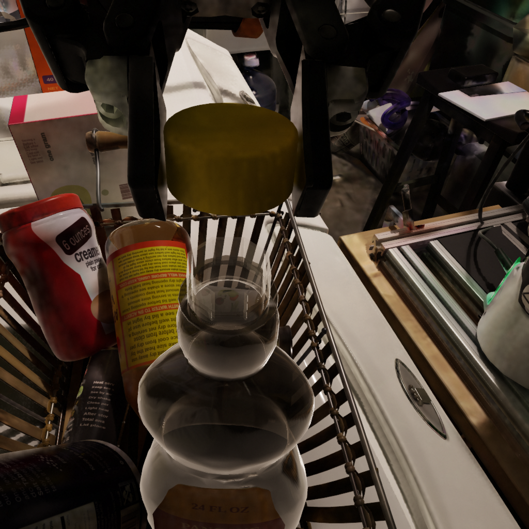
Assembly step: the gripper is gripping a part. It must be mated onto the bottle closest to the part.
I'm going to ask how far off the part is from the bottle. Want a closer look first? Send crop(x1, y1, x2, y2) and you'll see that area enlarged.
crop(60, 40, 350, 330)
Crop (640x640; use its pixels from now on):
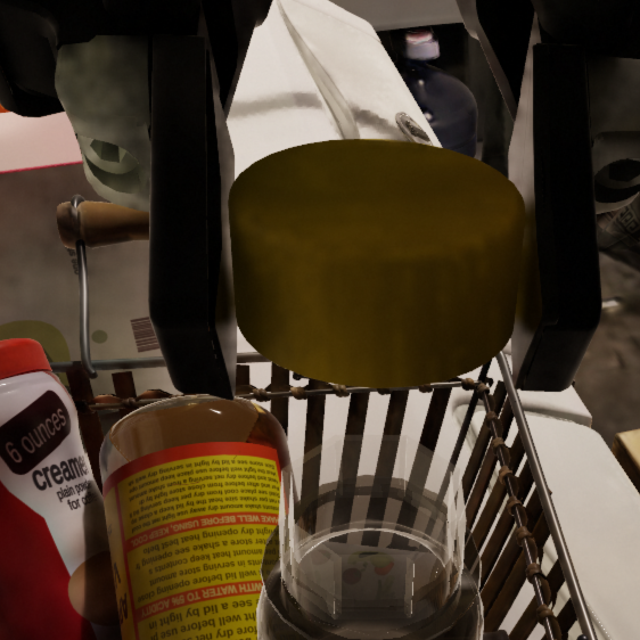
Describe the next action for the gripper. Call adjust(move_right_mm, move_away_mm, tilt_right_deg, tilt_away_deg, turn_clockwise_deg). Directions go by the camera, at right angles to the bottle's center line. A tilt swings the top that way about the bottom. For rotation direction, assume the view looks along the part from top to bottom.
adjust(-0.4, 1.6, -1, -5, 0)
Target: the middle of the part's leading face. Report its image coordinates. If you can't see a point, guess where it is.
(376, 313)
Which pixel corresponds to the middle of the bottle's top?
(372, 493)
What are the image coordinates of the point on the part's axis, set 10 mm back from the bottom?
(377, 238)
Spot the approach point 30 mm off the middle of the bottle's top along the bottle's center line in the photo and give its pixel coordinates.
(373, 324)
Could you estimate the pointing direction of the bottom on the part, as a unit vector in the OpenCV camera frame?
[-0.06, 0.77, 0.63]
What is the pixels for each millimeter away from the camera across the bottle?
4.7
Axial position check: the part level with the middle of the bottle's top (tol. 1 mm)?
no
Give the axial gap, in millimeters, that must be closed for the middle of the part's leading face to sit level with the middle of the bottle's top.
32.8 mm
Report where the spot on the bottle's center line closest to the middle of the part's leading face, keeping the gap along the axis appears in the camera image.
(373, 306)
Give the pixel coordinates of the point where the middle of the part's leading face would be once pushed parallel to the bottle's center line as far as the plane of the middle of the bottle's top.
(375, 500)
